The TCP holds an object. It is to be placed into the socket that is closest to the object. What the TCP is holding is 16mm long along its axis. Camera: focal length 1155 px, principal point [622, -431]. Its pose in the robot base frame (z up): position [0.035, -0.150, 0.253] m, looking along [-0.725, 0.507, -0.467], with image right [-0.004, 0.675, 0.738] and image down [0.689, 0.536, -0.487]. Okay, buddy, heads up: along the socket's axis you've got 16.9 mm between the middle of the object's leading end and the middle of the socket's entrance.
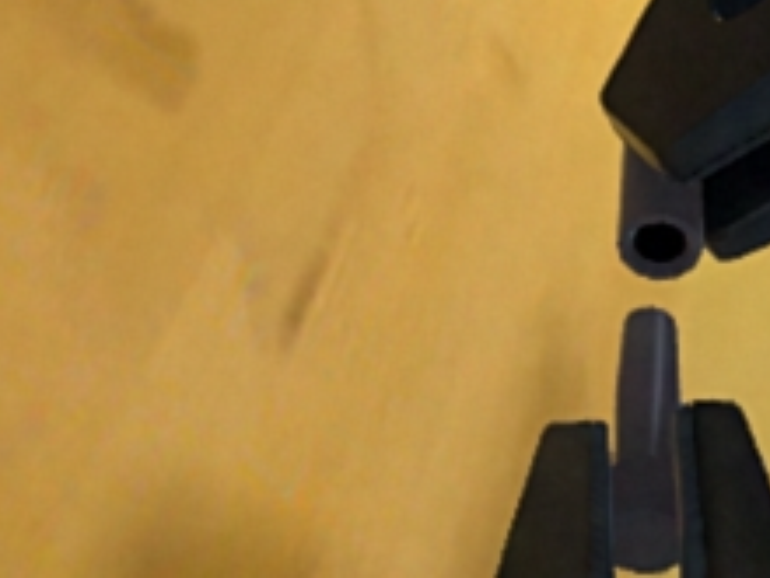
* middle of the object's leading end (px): [649, 326]
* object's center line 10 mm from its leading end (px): [646, 452]
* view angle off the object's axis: 51 degrees
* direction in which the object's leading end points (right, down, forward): [0.05, -0.31, 0.95]
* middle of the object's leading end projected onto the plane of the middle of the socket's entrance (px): [654, 163]

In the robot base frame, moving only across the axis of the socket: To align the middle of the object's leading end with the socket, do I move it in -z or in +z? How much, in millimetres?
-z, 5.8 mm

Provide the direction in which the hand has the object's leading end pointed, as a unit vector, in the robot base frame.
[-0.90, 0.35, -0.26]

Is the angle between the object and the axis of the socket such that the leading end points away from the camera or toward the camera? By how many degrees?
0 degrees

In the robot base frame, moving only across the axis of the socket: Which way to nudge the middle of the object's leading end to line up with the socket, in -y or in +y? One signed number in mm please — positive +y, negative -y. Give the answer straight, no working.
7.3

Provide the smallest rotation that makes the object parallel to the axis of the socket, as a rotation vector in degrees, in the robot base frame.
[0, 0, 0]

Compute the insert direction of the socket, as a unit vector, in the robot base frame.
[-0.90, 0.35, -0.26]

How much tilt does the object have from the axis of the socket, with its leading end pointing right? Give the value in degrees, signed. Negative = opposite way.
0

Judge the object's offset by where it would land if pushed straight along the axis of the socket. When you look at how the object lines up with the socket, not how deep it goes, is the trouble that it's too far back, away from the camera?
No

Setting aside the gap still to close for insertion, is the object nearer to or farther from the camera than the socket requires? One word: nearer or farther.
nearer
